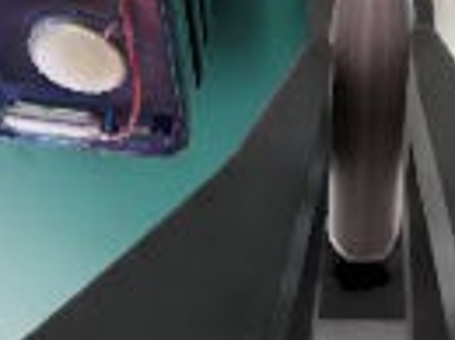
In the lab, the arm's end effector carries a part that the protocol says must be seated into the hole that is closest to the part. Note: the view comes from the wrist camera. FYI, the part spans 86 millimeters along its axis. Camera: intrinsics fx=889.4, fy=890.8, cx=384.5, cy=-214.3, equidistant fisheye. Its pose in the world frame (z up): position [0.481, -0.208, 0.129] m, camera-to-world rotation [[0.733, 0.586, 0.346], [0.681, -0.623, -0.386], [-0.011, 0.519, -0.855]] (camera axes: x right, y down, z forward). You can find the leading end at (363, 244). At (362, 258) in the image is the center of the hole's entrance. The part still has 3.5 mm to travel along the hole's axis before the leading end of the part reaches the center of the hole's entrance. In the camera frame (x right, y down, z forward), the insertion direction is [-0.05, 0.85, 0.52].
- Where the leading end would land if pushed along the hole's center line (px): (362, 255)
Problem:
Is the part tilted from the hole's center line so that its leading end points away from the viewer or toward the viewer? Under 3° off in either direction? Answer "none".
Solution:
Toward
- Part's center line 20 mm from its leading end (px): (367, 145)
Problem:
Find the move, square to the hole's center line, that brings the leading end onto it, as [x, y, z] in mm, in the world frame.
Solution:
[0.0, 0.0, 0.5]
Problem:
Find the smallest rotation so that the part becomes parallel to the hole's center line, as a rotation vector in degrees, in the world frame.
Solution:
[10, 9, 0]
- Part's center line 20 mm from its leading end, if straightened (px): (367, 171)
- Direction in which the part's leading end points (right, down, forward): [-0.05, 0.95, 0.31]
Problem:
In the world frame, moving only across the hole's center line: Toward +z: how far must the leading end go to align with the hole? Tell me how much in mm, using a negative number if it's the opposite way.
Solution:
0.5
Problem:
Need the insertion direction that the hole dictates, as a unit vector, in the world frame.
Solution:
[0.65, -0.76, 0.00]
